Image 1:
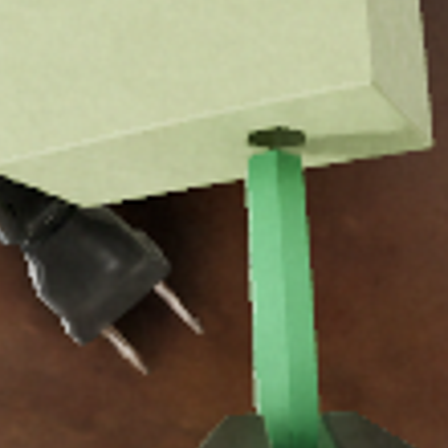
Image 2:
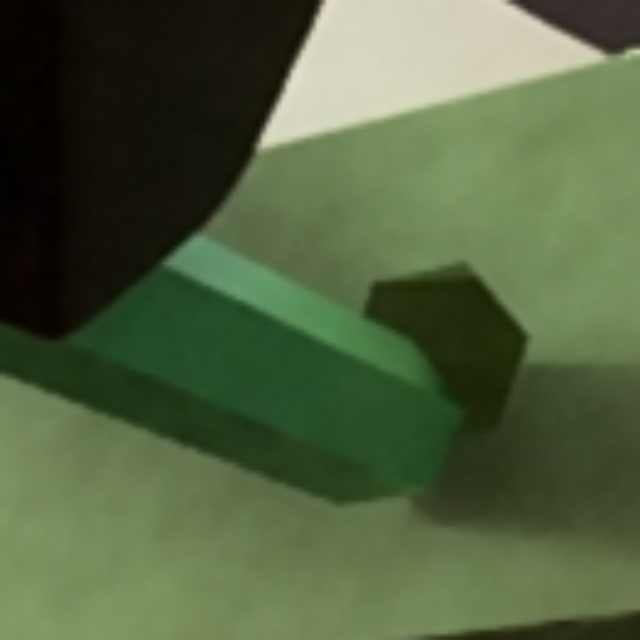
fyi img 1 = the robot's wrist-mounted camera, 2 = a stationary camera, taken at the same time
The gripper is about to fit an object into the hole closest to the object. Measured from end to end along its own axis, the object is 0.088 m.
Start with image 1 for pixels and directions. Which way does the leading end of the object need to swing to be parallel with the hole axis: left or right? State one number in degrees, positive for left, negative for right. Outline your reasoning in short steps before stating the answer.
Leading end at (273, 164)
30 mm back along its center line: (285, 385)
If it were straight, that would be at (280, 398)
The difference has a component of 6.1 px right
At about 8.38 px/mm, that's 6.1 / 8.38 = 0.7 mm
Its tail end leans asin(0.7 / 30) = 1° that way, so its leading end points left
Answer: -1

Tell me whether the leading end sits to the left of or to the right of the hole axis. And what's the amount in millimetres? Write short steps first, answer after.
Leading end at (273, 164), hole at (277, 138)
Gap along the axis ≈ 2.4 mm
Pushed straight in, it lands at (272, 147)
Its miss has a component of 4.5 px left
Scale that way ≈ 7.85 px/mm
Offset = 4.5 / 7.85 = 0.6 mm
Answer: Left, 0.6 mm

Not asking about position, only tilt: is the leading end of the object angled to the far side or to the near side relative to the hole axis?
Far side

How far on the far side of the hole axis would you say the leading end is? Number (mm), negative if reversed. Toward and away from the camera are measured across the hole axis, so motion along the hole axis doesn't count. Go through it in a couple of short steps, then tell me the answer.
Image 1: leading end at (273, 164), hole at (277, 138)
Image 2: leading end at (378, 426), hole at (434, 355)
Let g be the gap along the axis, d the offset away from image 1's camera, and s the offset to the right in image 1
s ≈ -0.6 mm
In image 1 it looks 3.4 mm out along the axis: 0.94 g + 0.35 d = 3.4
In image 2 it looks 2.9 mm across the axis (down is positive): 0.95 d + 0.31 s = 2.9
Solving: g = 2.4 mm, d = 3.2 mm
Answer: 3.2

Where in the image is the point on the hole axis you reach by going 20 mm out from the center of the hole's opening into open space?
(282, 293)

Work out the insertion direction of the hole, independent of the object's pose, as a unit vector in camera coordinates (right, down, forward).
[-0.01, -0.99, 0.12]

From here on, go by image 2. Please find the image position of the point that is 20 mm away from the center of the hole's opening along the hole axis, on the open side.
(204, 374)

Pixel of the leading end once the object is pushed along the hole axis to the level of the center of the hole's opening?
(403, 423)
